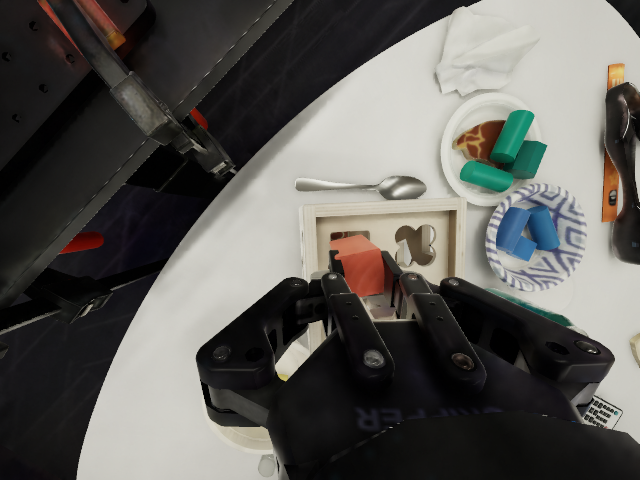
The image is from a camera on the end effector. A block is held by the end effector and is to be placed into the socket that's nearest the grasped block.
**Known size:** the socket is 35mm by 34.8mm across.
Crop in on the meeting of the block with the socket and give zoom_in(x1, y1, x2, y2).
zoom_in(290, 200, 390, 300)
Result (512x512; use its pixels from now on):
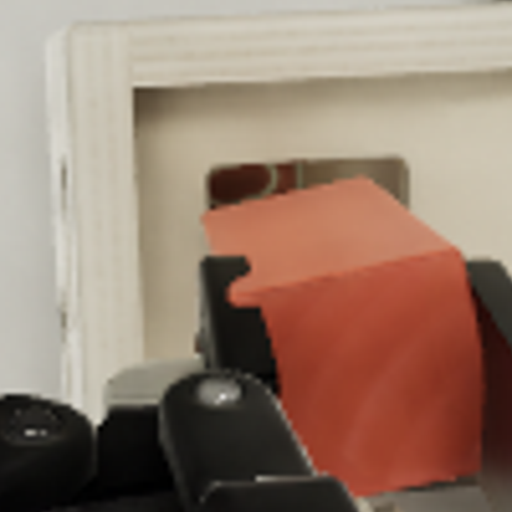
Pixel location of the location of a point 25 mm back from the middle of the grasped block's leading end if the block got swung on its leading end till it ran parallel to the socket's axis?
(339, 303)
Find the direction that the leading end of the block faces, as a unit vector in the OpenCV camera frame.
[-0.01, -0.16, 0.99]
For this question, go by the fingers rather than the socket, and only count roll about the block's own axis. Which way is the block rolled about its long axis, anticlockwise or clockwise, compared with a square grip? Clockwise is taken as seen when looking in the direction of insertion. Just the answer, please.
anticlockwise
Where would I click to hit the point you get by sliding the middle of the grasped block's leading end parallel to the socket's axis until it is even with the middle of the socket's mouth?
(298, 272)
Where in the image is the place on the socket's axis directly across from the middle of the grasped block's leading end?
(313, 264)
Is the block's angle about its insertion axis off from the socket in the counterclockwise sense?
Yes.
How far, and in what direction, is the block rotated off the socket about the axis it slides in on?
11 degrees counterclockwise
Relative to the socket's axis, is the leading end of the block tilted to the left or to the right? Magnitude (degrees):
5° right
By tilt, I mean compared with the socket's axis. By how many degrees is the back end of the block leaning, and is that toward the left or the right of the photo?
5°, toward the left.
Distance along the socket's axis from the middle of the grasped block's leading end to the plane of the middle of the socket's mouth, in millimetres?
Hard to tell from this far: probably 0 to 10 mm. A closer look would settle it.
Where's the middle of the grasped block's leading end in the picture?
(301, 274)
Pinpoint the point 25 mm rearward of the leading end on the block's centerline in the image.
(323, 311)
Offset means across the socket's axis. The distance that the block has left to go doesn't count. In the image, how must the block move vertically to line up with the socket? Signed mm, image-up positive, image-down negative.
+2 mm
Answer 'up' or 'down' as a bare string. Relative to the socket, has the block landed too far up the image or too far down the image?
down
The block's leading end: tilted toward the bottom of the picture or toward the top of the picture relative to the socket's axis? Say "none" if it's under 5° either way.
none
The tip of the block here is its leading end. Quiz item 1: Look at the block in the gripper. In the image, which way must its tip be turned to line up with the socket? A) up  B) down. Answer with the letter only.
B
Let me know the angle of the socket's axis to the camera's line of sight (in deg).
16
